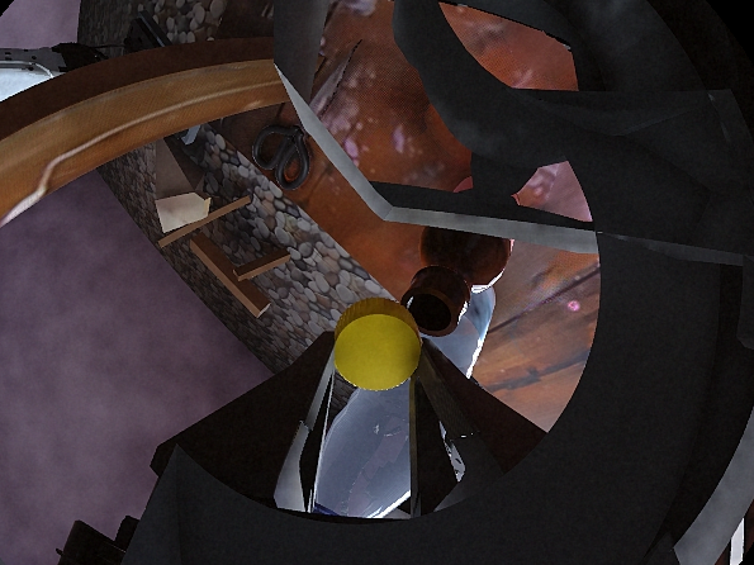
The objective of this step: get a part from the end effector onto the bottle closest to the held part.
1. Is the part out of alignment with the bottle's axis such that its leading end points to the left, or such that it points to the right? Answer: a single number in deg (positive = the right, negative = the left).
-18
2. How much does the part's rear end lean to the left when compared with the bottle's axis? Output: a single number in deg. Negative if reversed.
-18
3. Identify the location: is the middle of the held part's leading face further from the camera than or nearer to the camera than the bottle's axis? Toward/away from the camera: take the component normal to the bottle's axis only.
Further
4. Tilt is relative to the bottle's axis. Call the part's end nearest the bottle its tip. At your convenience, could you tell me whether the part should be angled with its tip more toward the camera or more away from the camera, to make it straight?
Toward
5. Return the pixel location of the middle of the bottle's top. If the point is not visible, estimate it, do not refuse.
(428, 313)
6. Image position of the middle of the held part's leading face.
(376, 336)
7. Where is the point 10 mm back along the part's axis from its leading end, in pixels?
(377, 349)
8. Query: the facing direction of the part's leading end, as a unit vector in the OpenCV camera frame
[0.02, -0.34, 0.94]
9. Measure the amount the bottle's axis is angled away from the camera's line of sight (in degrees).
44
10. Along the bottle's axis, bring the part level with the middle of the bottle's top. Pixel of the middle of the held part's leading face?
(399, 303)
